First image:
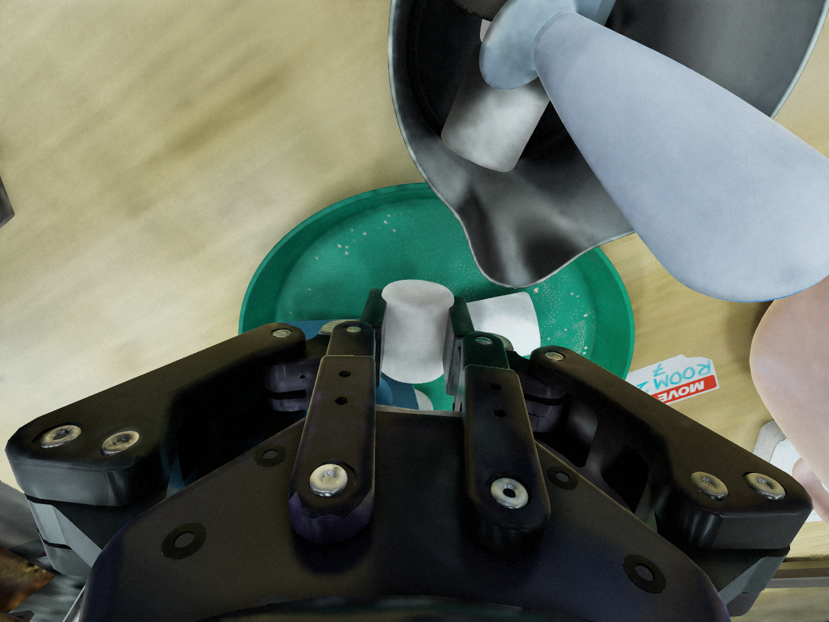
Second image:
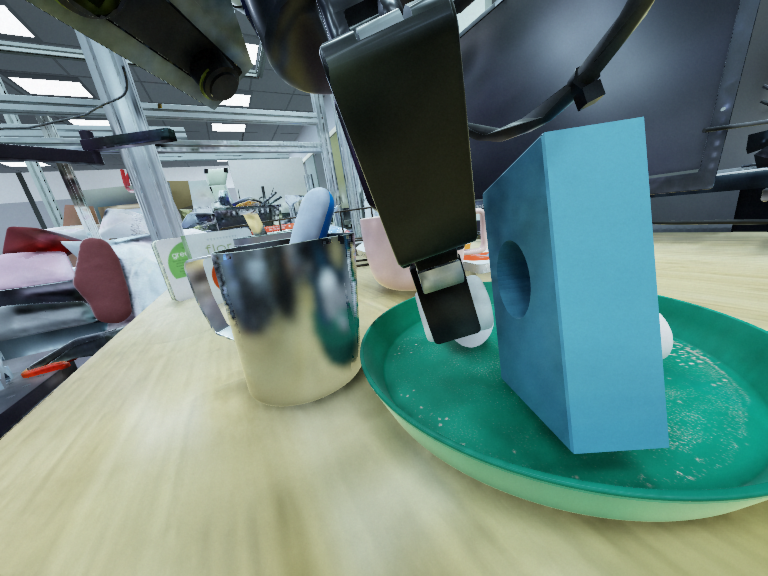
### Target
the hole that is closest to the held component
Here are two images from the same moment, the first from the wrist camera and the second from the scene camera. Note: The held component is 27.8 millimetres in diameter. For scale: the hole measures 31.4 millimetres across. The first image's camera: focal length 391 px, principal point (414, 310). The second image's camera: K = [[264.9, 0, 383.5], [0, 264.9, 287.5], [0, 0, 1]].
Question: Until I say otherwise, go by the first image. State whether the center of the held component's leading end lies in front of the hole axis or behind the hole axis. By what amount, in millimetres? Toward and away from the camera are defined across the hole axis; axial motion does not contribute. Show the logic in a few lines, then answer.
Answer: The first image: leading end at (411, 365), hole at (350, 397)
The second image: leading end at (484, 300), hole at (511, 279)
Let g be the gap along the axis, d the offset away from the first image's camera, and s the offset to the right in the first image
s ≈ 23.0 mm
In the first image it looks 11.4 mm out along the axis: 0.68 g + 0.73 d - 0.08 s = 11.4
In the second image it looks 8.7 mm across the axis (down is positive): 0.97 d - 0.23 s = 8.7
Solving: g = 4.0 mm, d = 14.4 mm
Answer: 14.4 mm behind

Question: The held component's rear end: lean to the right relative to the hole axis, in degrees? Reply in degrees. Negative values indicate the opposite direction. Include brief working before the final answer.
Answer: Leading end at (411, 365)
30 mm back along its center line: (418, 296)
If it were straight, that would be at (417, 303)
The difference has a component of 0.7 px to the right
At about 2.74 px/mm, that's 0.7 / 2.74 = 0.3 mm
Its rear end leans asin(0.3 / 30) = 1° that way, so its leading end points to the left
Answer: 1

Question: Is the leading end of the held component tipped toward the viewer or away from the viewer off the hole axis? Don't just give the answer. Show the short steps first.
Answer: If it were straight, the held component would be seen about 48° from end-on
It's seen about 57° from end-on
Its rear end leans 57 - 48 = 9° away from the viewer, so its leading end points toward the viewer
Answer: toward

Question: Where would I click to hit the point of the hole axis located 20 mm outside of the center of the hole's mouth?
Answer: (349, 357)

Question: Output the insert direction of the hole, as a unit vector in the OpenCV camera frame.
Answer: [-0.08, 0.82, 0.56]

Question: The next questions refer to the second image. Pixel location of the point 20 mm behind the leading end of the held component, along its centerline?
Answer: (444, 310)

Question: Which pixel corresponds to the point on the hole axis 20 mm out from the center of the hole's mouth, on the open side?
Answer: (461, 285)

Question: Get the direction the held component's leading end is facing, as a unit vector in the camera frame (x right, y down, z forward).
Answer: [0.96, -0.27, -0.12]

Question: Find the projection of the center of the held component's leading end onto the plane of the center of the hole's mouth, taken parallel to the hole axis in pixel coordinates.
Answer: (493, 299)

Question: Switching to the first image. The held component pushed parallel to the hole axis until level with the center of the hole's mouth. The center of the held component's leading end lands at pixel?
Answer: (410, 373)

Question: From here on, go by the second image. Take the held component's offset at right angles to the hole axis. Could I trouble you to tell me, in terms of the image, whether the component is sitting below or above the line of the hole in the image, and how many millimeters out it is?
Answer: Below, 7.8 mm

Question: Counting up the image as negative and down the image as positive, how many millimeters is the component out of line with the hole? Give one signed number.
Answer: +7.8 mm
